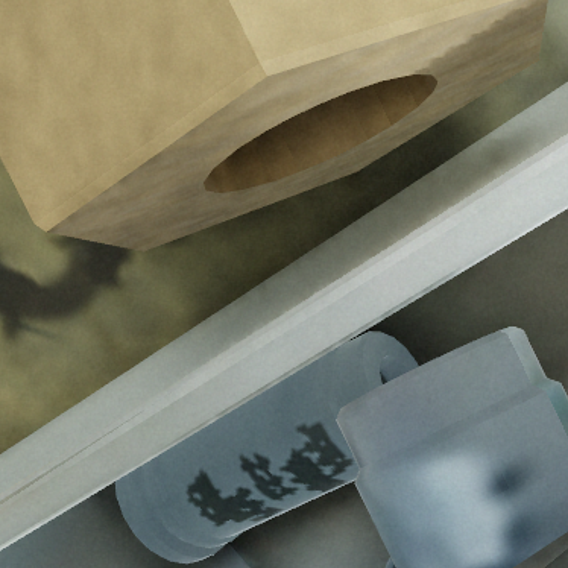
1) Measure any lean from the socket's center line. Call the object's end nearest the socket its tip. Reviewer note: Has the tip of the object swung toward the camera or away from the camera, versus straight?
The tip has swung 3° away from the camera.
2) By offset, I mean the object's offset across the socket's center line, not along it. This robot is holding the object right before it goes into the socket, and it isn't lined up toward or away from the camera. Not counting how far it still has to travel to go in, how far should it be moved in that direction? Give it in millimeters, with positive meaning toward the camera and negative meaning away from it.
-4.9 mm
